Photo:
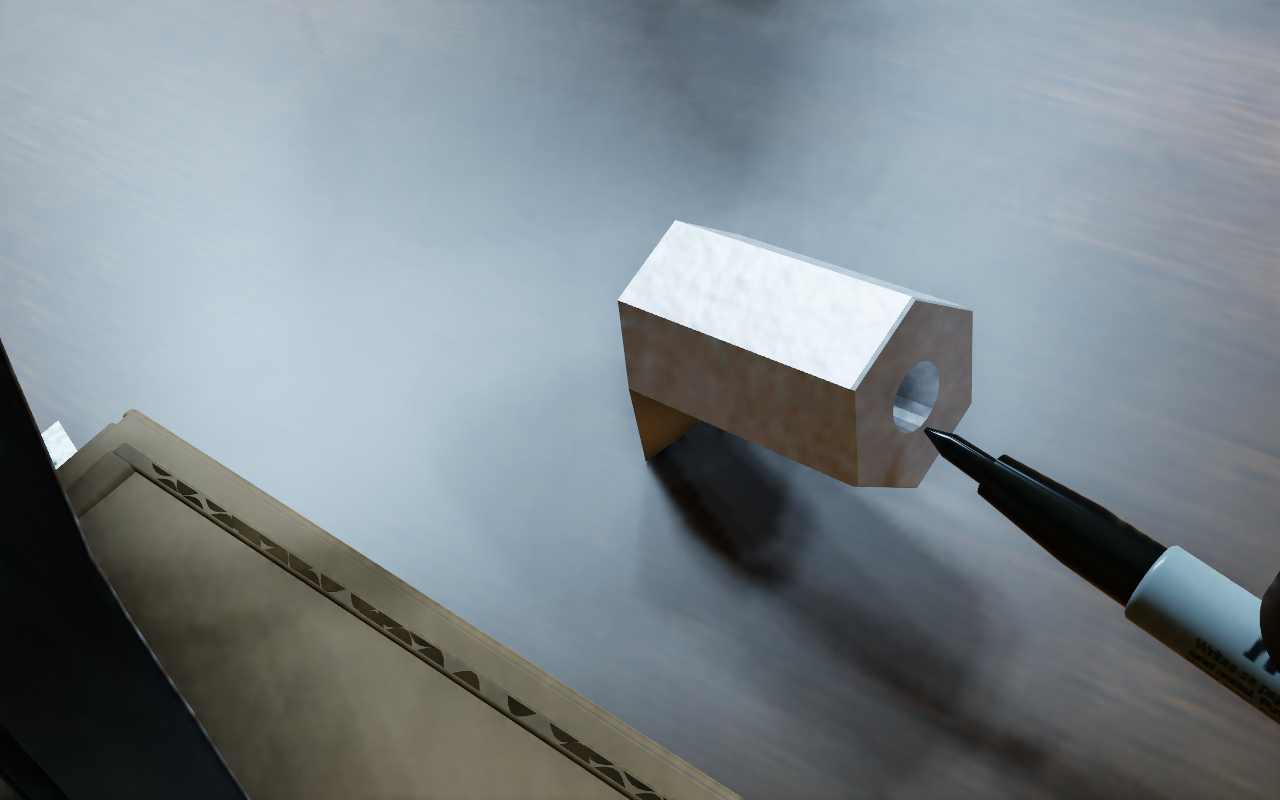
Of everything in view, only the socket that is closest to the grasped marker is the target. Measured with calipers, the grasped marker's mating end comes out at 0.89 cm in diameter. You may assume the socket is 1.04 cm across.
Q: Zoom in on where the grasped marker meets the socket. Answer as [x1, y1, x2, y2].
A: [820, 280, 1110, 570]
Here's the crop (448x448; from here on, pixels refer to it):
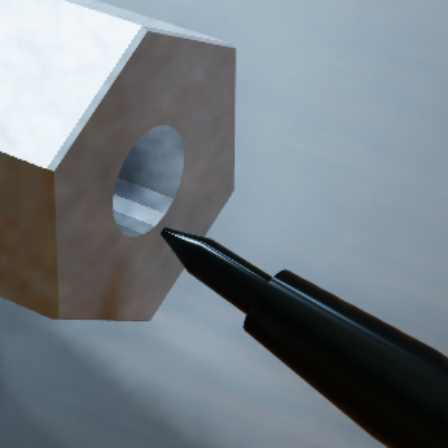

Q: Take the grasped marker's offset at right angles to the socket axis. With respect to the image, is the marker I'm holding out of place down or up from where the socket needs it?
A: down

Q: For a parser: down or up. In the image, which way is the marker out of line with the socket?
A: down
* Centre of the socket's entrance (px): [149, 181]
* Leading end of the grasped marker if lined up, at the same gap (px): [181, 193]
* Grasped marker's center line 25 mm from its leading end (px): [403, 393]
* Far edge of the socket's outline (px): [176, 192]

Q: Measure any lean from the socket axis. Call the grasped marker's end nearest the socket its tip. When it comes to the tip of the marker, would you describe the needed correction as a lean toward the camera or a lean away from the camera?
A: Away
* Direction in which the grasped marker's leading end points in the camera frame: [-0.72, -0.53, 0.45]
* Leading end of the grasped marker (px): [163, 231]

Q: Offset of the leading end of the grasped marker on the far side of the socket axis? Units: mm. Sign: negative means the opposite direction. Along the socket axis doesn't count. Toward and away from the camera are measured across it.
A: -0.5
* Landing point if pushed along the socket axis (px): [131, 218]
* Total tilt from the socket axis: 17°
